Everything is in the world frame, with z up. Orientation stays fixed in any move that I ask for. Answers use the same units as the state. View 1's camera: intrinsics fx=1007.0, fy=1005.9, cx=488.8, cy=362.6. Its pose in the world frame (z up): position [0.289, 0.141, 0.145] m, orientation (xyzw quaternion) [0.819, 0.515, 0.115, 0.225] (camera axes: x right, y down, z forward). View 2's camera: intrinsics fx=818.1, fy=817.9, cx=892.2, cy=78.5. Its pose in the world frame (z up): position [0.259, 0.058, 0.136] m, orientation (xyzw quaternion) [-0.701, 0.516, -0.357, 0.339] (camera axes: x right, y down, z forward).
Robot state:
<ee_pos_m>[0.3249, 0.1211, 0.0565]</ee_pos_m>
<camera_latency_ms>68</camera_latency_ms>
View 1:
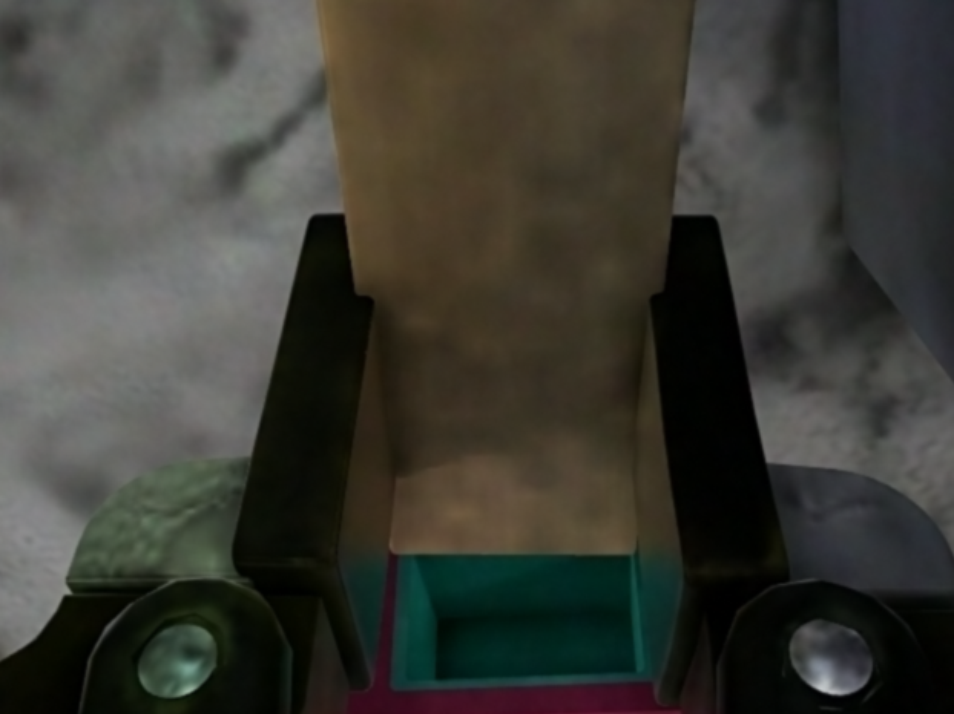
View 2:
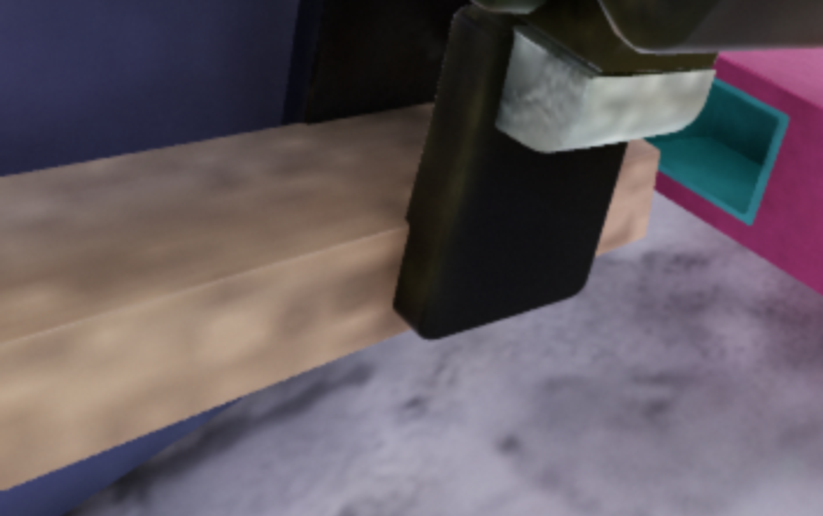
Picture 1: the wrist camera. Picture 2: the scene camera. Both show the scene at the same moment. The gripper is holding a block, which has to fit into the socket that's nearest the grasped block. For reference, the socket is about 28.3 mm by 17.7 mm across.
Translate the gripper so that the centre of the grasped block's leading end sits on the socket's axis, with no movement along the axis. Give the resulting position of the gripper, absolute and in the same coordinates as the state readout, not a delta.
[0.3256, 0.1201, 0.0588]
